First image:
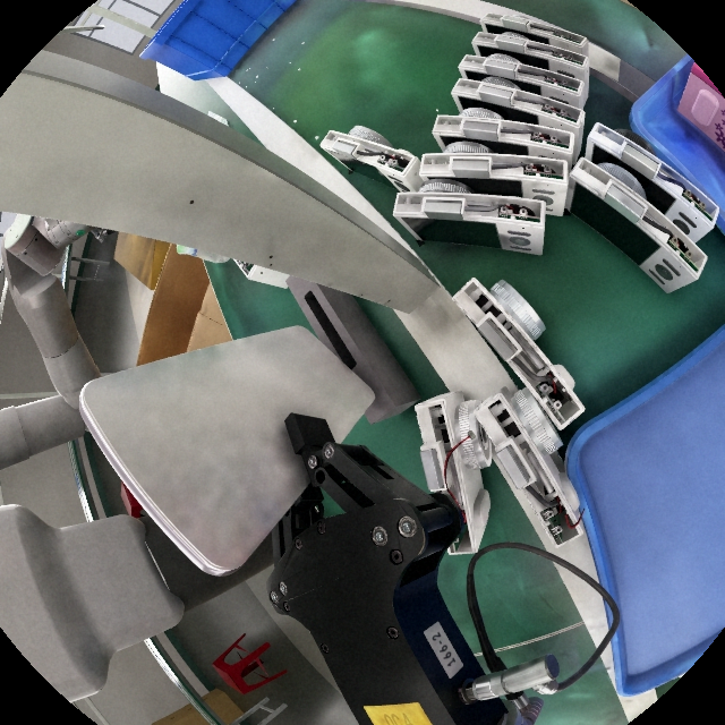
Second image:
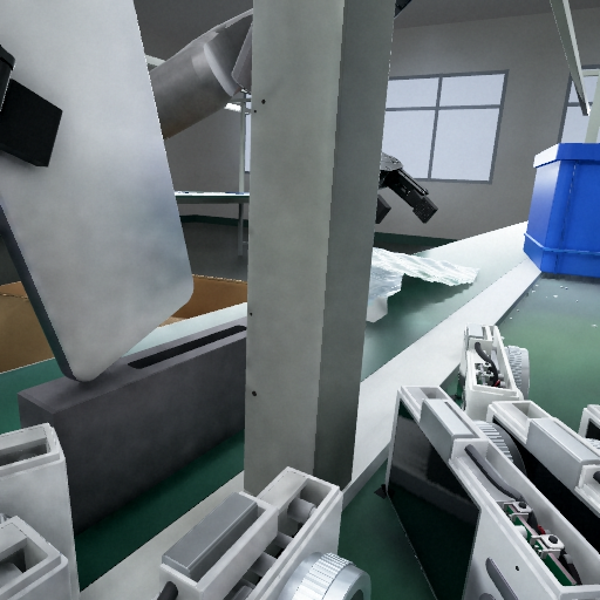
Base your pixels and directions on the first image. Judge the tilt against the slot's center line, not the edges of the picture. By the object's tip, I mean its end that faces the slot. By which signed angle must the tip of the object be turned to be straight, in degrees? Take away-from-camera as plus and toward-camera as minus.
-14°

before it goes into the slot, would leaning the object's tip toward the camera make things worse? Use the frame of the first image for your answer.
no

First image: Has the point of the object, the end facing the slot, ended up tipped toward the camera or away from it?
Away from it

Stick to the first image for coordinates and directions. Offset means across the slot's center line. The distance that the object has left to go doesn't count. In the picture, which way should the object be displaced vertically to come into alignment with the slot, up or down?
Up

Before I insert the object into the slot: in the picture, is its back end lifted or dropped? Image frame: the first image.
Dropped

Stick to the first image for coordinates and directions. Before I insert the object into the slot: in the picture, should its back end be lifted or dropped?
Lifted

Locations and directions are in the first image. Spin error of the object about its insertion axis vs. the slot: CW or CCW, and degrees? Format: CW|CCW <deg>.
CCW 9

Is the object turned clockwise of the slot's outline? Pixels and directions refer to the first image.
No.

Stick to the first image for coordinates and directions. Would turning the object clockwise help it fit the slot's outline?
Yes.

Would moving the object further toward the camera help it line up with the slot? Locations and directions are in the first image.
No

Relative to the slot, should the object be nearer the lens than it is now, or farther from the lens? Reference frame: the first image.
Farther
